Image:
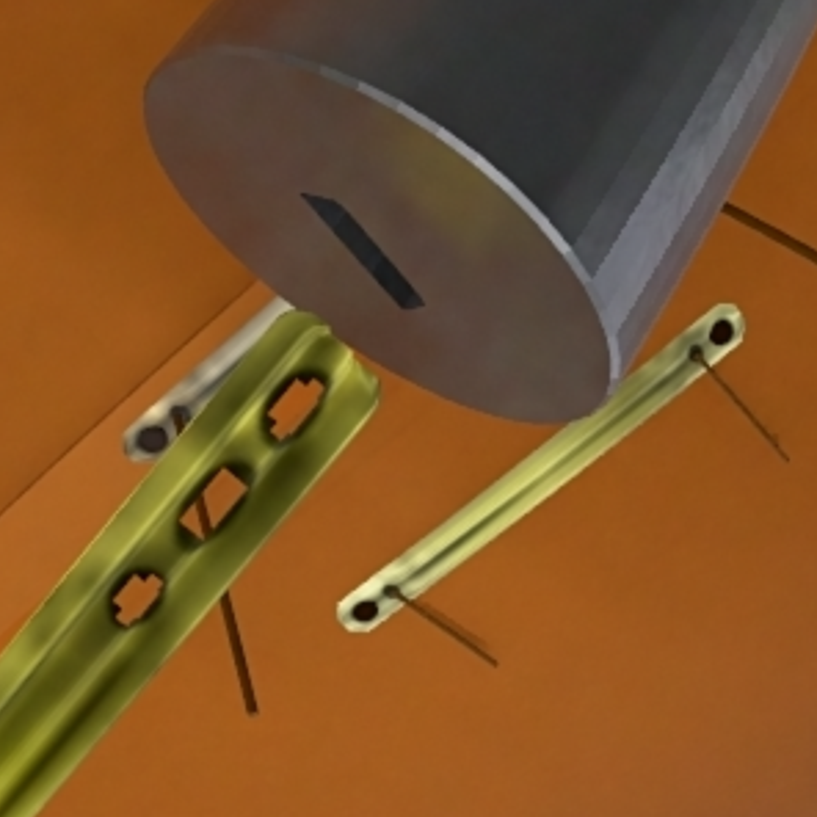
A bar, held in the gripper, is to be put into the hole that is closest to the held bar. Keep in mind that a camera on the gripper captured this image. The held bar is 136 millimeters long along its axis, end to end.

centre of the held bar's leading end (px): x=347, y=348
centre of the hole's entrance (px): x=368, y=253
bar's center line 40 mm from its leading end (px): x=56, y=699
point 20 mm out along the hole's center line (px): x=248, y=420
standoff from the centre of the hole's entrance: 10.5 mm
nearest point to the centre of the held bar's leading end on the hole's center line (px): x=306, y=339
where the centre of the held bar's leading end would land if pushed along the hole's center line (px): x=409, y=259

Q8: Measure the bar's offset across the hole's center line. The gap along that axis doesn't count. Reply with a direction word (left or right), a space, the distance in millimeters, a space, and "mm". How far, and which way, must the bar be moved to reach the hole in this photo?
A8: left 3.4 mm

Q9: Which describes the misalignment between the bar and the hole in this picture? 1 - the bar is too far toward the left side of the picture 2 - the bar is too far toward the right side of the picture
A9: 2

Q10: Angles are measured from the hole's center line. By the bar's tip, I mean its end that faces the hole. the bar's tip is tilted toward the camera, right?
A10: yes

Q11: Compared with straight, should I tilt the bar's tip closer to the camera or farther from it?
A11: Farther from the camera.

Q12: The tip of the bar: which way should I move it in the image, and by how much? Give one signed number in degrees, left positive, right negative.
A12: 4°

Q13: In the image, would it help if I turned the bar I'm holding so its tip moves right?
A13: No

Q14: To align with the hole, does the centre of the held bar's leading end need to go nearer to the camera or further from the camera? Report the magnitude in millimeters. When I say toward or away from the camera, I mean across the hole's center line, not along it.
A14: further, 4.4 mm

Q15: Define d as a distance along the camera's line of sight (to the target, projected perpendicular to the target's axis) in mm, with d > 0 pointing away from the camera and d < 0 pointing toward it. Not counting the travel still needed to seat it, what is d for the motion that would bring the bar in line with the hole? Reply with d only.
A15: 4.4
